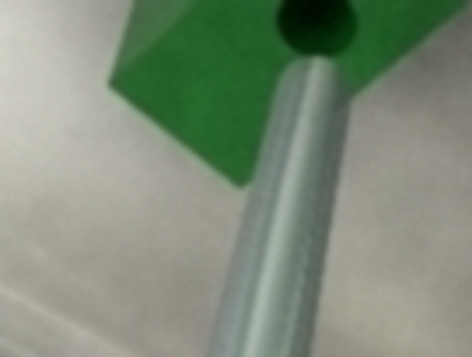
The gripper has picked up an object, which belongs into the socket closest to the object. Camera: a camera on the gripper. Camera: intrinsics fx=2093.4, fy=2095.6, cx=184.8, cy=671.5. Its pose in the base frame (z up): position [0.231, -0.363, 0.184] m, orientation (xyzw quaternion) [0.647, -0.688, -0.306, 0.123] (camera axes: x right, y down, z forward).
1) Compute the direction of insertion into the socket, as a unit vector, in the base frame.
[0.29, 0.00, -0.96]
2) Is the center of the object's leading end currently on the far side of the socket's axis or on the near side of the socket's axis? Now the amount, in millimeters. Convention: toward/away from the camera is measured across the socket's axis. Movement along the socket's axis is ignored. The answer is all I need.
3 mm to the near side
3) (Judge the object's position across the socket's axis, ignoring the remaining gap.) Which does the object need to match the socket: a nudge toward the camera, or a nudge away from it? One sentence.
It needs a nudge away from the camera.
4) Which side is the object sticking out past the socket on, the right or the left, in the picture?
right
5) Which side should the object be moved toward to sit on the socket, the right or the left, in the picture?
left
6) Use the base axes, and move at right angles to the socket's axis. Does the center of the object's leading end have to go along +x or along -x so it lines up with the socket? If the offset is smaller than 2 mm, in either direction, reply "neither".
-x
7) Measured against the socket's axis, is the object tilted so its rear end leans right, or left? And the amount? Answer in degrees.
0 degrees
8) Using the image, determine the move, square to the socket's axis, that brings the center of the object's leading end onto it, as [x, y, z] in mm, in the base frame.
[-2.5, 2.6, -0.8]
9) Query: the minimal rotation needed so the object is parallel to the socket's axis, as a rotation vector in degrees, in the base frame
[-7, -19, -2]
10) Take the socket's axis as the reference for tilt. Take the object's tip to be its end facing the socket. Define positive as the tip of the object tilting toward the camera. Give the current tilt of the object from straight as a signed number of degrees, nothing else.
-21
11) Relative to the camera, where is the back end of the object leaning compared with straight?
Toward the camera
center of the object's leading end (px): (314, 94)
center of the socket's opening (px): (317, 23)
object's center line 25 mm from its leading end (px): (300, 160)
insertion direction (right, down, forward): [0.18, -0.79, 0.58]
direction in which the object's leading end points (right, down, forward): [0.12, -0.54, 0.83]
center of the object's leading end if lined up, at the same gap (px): (297, 111)
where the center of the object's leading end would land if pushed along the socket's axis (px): (333, 6)
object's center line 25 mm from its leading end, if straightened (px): (285, 223)
